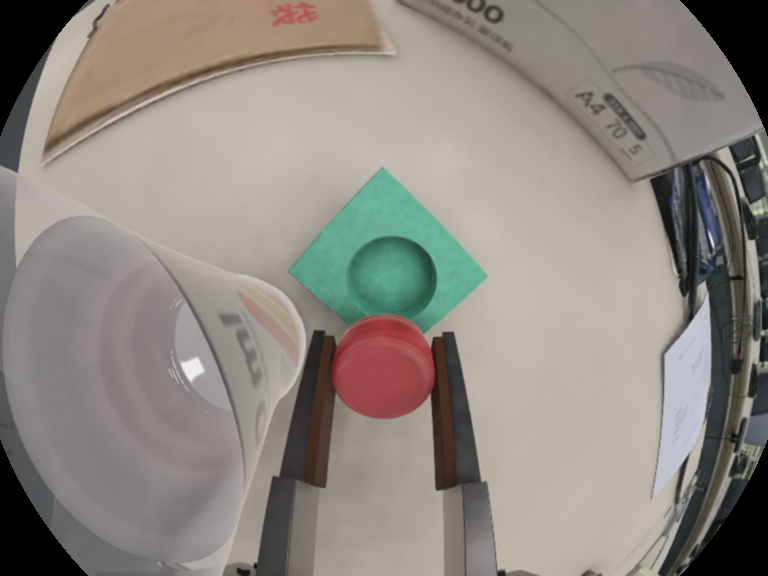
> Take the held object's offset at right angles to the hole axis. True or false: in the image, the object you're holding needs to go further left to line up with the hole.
False

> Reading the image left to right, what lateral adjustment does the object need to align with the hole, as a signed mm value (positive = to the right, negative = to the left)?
+2.4 mm

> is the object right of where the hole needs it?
no

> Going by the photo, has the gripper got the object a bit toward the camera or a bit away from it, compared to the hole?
A bit away from the camera, 22.5 mm.

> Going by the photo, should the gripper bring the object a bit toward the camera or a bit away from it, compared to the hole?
A bit toward the camera, 22.5 mm.

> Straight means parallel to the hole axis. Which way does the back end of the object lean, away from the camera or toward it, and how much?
Toward the camera, 5 degrees.

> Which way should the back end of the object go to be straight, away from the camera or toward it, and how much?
Away from the camera, 5 degrees.
